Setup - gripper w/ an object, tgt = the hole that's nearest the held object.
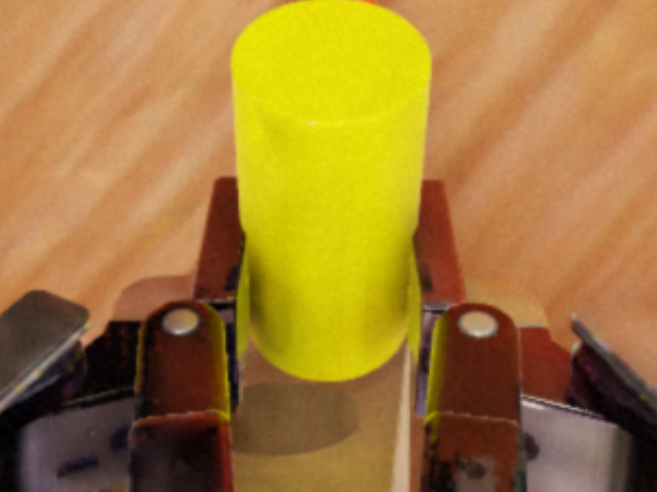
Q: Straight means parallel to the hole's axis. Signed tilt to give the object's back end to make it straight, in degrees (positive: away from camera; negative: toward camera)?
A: +34.1°

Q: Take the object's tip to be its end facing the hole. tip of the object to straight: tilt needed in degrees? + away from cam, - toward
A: -34.1°

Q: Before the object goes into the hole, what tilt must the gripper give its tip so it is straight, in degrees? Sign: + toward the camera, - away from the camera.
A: +34.1°

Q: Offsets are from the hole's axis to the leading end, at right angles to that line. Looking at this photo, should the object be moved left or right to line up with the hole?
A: It should be moved left.

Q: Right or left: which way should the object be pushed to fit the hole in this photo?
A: It should be pushed to the left.
